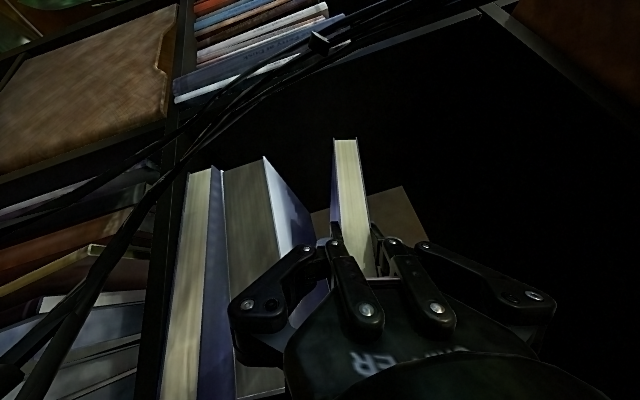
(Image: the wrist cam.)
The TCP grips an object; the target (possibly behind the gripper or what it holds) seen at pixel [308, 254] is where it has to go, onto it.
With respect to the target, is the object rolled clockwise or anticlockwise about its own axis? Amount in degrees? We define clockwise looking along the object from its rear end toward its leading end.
Clockwise, 6 deg
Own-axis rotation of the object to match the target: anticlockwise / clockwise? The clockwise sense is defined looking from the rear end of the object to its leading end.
Anticlockwise
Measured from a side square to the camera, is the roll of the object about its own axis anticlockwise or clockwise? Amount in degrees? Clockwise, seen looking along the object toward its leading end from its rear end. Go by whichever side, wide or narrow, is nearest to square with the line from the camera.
Clockwise, 13 deg
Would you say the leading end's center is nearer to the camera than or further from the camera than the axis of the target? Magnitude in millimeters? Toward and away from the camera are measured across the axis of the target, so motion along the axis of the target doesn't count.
Unclear from this view: somewhere between 26.0 mm nearer and 4.0 mm further. A closer look or another angle would help.
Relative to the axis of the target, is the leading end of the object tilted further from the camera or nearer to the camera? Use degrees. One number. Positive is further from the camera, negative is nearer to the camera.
-7
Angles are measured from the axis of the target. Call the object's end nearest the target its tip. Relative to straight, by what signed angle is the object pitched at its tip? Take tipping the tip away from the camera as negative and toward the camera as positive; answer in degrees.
+7°
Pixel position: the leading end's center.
[334, 246]
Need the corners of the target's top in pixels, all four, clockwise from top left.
[262, 154], [310, 213], [335, 313], [303, 386]
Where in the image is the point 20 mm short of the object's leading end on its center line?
[348, 245]
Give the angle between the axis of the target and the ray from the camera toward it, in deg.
78 deg
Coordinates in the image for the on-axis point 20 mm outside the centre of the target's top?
[321, 250]
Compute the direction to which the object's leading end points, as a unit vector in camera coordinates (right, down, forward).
[-1.00, 0.03, 0.02]
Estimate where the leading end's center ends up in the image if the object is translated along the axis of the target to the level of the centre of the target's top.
[306, 254]
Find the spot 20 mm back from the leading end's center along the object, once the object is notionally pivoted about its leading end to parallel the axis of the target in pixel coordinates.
[348, 241]
